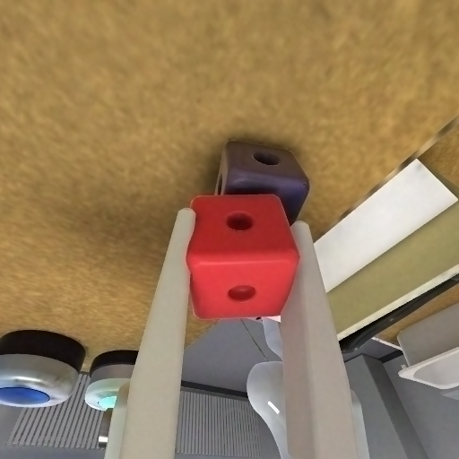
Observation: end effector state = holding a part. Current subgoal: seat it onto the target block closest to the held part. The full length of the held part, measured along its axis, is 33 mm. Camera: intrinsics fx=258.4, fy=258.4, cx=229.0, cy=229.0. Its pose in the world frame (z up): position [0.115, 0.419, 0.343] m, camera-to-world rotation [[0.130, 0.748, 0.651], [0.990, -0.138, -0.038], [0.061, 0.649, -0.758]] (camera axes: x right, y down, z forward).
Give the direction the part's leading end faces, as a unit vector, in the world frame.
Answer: [-0.02, 0.01, -1.00]
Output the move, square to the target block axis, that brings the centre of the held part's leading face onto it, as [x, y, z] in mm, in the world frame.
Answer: [-1.4, 11.9, 0.0]
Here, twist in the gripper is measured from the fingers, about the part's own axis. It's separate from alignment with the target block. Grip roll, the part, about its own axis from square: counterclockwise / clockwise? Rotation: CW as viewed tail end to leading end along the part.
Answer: Counterclockwise
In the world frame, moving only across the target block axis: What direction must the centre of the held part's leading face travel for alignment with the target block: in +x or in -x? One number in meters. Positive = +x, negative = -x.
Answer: -0.001
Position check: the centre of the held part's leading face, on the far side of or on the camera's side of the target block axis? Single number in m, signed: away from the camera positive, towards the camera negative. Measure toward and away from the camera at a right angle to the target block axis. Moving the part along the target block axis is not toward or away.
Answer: +0.001
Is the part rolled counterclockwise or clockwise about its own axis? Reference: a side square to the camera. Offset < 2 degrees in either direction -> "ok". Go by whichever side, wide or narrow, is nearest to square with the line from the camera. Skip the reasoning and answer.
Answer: Clockwise
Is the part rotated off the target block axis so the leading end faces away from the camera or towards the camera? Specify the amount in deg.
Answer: 1 degree towards
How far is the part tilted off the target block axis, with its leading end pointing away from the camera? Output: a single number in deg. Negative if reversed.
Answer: -1
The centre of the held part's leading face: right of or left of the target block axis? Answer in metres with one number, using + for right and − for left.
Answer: -0.012
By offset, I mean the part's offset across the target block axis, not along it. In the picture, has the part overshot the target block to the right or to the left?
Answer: It has overshot to the left.
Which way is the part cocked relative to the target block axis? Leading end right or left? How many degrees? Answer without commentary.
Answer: 0 degrees
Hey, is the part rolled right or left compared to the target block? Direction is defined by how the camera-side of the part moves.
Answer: Left
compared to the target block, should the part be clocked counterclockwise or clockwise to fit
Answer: clockwise
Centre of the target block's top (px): (261, 213)
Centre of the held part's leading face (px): (234, 225)
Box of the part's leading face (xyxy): [191, 191, 278, 254]
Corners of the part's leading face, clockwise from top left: (191, 193), (278, 191), (268, 251), (197, 254)
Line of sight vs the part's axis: 41 degrees
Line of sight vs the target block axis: 39 degrees
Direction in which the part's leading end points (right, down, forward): [-0.06, -0.66, 0.75]
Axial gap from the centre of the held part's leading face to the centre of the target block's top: 0.004 m
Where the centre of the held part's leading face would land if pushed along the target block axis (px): (233, 220)
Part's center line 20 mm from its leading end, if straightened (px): (238, 261)
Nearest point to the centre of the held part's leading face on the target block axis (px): (262, 219)
